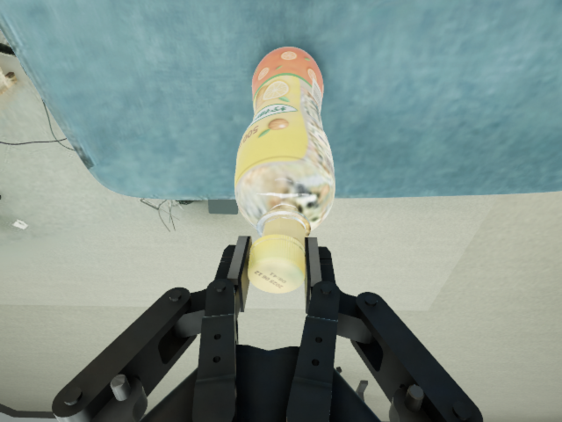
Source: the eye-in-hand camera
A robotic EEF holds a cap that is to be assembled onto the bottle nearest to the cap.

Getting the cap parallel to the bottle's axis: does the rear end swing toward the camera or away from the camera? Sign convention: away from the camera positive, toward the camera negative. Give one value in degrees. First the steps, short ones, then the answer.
If it were straight, the cap would be seen about 54° from end-on
It's seen about 49° from end-on
Its rear end leans 54 - 49 = 5° toward the camera, so its leading end points away from the camera
Final answer: 5
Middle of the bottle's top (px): [283, 249]
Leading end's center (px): [277, 253]
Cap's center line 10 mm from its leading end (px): [276, 267]
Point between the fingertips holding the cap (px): [277, 256]
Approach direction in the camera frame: [0.03, -0.72, 0.69]
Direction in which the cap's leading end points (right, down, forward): [0.04, -0.67, 0.74]
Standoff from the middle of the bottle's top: 2.5 mm
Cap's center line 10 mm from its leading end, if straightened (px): [276, 268]
